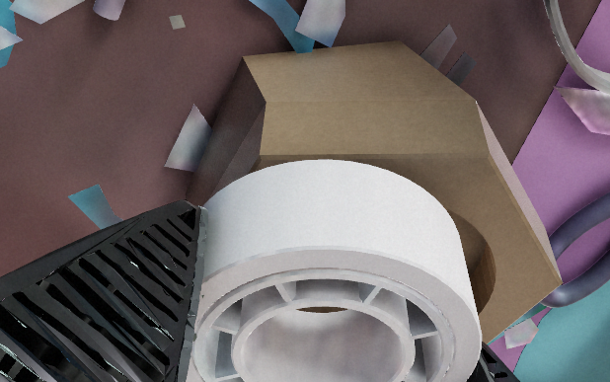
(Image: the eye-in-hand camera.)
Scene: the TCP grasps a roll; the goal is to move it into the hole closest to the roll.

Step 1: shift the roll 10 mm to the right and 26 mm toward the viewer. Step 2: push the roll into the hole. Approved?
No. That move goes the wrong way. Move the roll 10 mm to the right and 26 mm away from the viewer. Then guide it straight in.
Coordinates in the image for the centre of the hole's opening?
(368, 285)
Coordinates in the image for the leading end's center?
(321, 267)
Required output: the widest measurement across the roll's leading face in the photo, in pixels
279
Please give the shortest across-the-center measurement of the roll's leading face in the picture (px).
191
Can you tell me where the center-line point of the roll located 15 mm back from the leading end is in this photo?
(322, 331)
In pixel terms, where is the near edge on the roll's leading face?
(315, 158)
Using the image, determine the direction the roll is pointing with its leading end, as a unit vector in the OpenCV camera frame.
[0.01, -0.66, 0.75]
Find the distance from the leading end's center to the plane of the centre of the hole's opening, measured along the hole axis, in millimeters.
17
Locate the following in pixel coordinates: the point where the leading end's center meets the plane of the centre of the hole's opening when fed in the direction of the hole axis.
(322, 205)
